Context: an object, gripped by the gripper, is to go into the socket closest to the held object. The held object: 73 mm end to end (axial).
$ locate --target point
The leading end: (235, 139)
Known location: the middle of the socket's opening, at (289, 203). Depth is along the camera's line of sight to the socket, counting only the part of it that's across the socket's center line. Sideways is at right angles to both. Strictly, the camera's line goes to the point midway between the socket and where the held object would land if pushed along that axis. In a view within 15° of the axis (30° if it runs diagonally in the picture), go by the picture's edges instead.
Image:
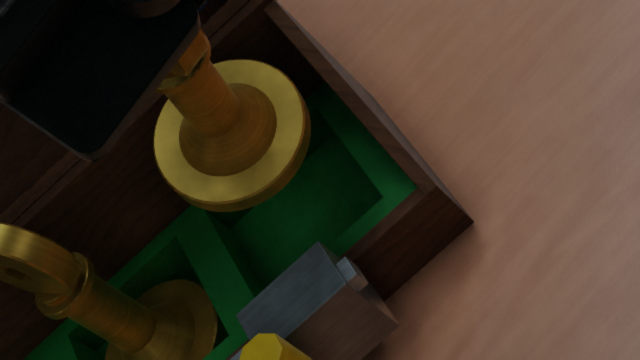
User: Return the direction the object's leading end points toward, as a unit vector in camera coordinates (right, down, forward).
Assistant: [0.27, 0.40, 0.88]

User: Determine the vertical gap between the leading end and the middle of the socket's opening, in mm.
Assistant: 29.5

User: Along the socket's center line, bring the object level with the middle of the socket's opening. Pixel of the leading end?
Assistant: (300, 194)

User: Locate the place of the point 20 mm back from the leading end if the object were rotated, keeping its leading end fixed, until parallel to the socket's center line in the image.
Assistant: (186, 98)

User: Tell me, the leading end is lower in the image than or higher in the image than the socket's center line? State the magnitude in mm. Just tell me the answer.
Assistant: 3.9 mm higher

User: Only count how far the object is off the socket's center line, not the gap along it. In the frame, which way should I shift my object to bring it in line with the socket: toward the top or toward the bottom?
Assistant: bottom

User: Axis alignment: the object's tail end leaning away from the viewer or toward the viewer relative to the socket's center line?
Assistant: toward

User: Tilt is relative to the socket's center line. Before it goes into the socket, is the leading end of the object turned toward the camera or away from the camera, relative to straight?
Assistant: away

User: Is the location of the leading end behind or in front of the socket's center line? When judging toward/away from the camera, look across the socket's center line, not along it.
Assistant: in front

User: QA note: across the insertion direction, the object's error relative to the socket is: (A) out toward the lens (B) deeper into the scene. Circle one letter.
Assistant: A

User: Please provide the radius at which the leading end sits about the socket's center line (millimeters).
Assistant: 4.1
